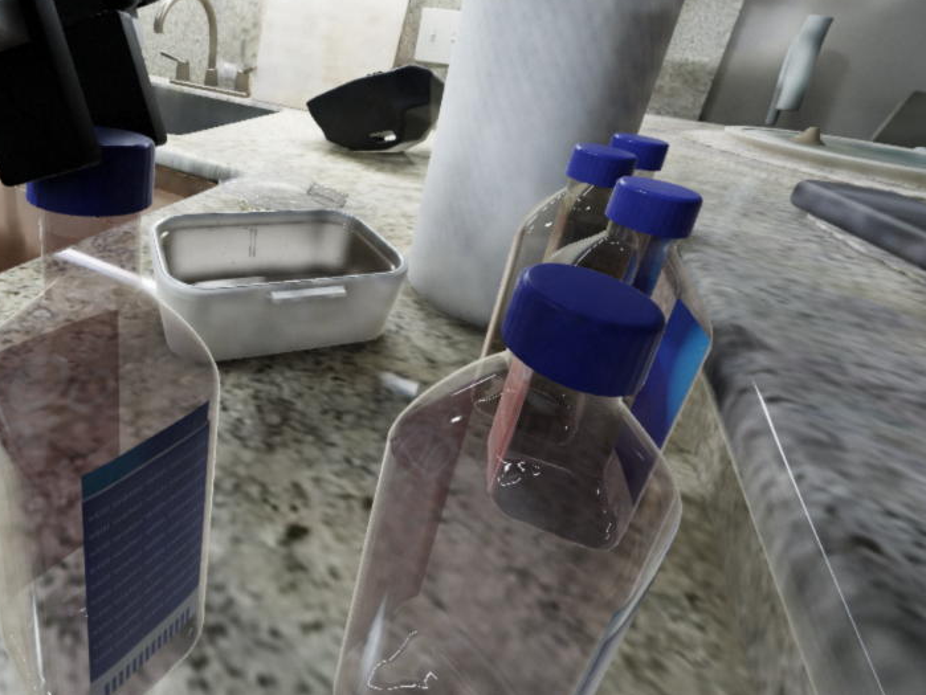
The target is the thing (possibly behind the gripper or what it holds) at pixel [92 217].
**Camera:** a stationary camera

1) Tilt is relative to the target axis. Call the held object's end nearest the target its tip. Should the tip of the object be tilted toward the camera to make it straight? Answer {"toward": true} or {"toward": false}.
{"toward": false}
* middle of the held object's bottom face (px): [91, 197]
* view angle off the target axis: 67°
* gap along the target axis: 5.7 mm
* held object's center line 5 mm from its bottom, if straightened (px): [91, 179]
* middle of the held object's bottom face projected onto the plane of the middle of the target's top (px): [92, 217]
